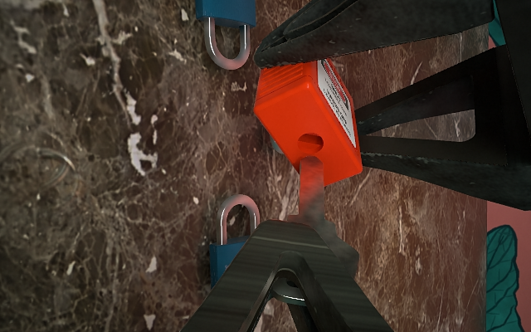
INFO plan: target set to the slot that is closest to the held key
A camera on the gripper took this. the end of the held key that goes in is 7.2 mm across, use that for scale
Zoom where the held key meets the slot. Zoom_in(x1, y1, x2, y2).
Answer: zoom_in(250, 120, 380, 250)
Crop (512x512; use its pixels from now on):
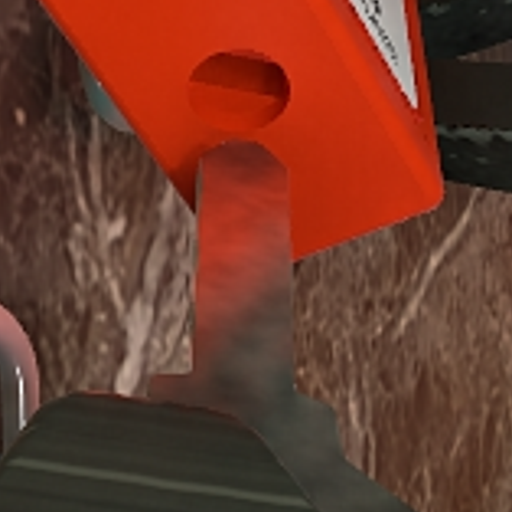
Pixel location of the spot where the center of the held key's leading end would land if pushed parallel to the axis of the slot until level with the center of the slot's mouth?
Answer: [243, 138]
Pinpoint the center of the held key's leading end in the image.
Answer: [243, 150]
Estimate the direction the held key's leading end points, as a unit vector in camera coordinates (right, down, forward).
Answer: [0.09, -0.58, 0.81]
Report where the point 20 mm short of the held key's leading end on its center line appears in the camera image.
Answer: [242, 308]
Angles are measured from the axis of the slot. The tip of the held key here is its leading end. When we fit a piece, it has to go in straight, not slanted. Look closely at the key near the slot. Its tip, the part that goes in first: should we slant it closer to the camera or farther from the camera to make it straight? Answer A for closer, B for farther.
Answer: A
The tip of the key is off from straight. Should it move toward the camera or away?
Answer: toward
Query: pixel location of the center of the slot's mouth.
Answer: [238, 91]
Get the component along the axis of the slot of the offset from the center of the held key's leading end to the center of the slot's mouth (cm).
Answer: 0.16
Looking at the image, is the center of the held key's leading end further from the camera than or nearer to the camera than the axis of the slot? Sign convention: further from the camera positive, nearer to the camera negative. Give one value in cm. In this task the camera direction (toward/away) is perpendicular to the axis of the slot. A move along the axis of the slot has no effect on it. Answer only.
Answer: 0.48
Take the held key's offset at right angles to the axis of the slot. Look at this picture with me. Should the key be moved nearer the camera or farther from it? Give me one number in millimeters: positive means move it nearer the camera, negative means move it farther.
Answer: +4.8 mm
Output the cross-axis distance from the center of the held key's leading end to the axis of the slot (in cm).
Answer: 0.49
